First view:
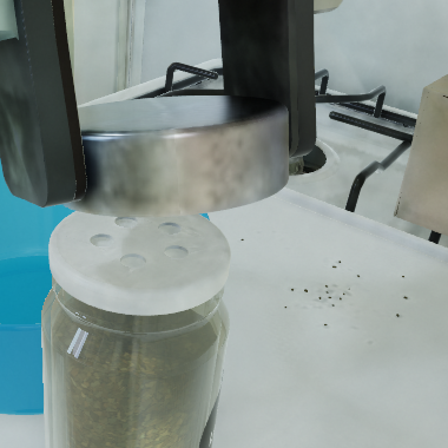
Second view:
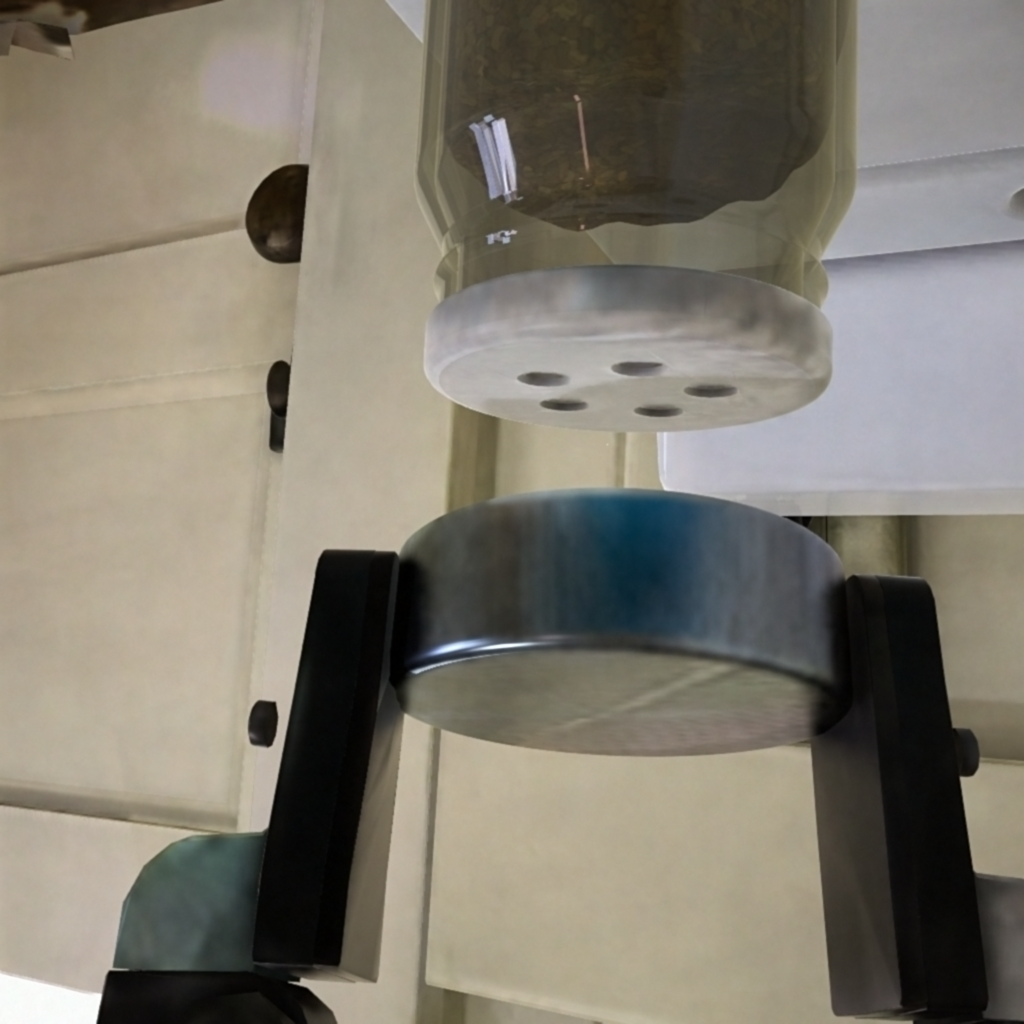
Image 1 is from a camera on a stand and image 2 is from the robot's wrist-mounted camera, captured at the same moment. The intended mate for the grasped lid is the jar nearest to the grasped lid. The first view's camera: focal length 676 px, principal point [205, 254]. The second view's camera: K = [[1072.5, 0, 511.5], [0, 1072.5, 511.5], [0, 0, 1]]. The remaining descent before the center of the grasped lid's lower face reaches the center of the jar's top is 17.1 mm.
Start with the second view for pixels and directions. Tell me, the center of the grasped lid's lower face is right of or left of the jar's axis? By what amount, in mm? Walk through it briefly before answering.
Leading end at [616, 576], jar at [623, 391]
Gap along the axis ≈ 17.1 mm
Pushed straight on, it lands at [622, 413]
Its miss has a component of 0.4 px left
Scale that way ≈ 10.03 px/mm
Offset = 0.4 / 10.03 = 0.0 mm
Answer: 0.0 mm

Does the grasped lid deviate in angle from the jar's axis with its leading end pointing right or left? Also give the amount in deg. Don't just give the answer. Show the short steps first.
Leading end at [616, 576]
10 mm back along its center line: [613, 672]
If it were straight, that would be at [612, 675]
The difference has a component of 1.3 px right
At about 10.1 px/mm, that's 1.3 / 10.1 = 0.1 mm
Its tail end leans asin(0.1 / 10) = 1° that way, so its leading end points left
Answer: Left, 1 degree

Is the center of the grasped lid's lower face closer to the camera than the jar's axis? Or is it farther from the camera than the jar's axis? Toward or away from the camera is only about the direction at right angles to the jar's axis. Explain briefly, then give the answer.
The second view: leading end at [616, 576], jar at [623, 391]
The first view: leading end at [171, 184], jar at [141, 239]
Let g be the gap along the axis, d the offset away from the second view's camera, and s the offset to the right in the second view
s ≈ 0.0 mm
In the second view it looks 18.7 mm out along the axis: 0.97 g + 0.25 d = 18.7
In the first view it looks 10.8 mm out along the axis: 0.85 g - 0.43 d + 0.3 s = 10.8
Solving: g = 17.1 mm, d = 8.6 mm
Answer: Farther

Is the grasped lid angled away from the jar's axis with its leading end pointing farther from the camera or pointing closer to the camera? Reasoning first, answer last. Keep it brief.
If it were straight, the grasped lid would be seen about 85° from end-on
It's seen about 70° from end-on
Its tail end leans 85 - 70 = 15° closer to the camera, so its leading end points farther from the camera
Answer: Farther
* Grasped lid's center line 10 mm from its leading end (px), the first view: [167, 132]
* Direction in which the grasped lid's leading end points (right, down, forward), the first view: [0.05, 0.94, 0.34]
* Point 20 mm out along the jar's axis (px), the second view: [615, 599]
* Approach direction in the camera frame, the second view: [0.05, -0.99, 0.14]
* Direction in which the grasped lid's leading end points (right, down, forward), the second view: [0.06, -0.92, 0.40]
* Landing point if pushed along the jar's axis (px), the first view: [165, 259]

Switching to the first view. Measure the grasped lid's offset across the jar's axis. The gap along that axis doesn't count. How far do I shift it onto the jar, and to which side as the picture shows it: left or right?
5.2 mm to the left

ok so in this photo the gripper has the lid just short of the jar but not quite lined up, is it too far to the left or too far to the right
too far to the right
